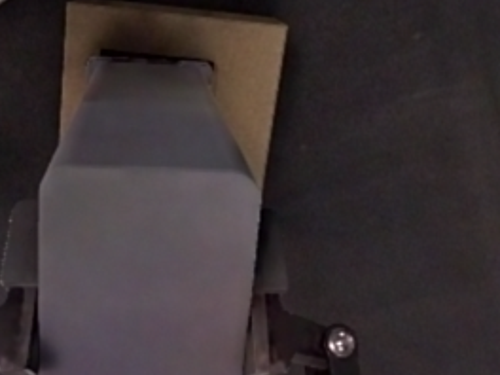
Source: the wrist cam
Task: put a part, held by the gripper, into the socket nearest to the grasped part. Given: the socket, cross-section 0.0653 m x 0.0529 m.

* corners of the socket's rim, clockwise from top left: [90, 47], [219, 61], [201, 206], [80, 195]
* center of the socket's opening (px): [148, 130]
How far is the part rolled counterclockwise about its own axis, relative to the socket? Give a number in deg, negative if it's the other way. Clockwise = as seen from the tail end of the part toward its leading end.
2
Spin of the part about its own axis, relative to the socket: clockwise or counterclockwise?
counterclockwise
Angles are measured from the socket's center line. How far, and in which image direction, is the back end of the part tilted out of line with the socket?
3° to the right
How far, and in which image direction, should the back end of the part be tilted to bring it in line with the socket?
3° to the left
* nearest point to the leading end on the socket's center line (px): [147, 133]
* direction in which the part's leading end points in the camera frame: [-0.08, -0.22, 0.97]
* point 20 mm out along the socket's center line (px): [145, 146]
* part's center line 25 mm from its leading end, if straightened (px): [142, 155]
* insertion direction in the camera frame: [-0.01, -0.25, 0.97]
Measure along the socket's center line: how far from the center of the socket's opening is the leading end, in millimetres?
Can't tell exactly from this far: roughly 0 to 21 mm. A closer look would help.
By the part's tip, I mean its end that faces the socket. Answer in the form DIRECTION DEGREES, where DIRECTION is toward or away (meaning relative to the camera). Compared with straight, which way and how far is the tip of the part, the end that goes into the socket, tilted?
away 2
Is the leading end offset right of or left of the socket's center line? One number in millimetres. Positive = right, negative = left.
-0.5
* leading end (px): [146, 134]
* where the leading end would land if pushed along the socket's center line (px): [146, 131]
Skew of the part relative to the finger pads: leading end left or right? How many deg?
0°
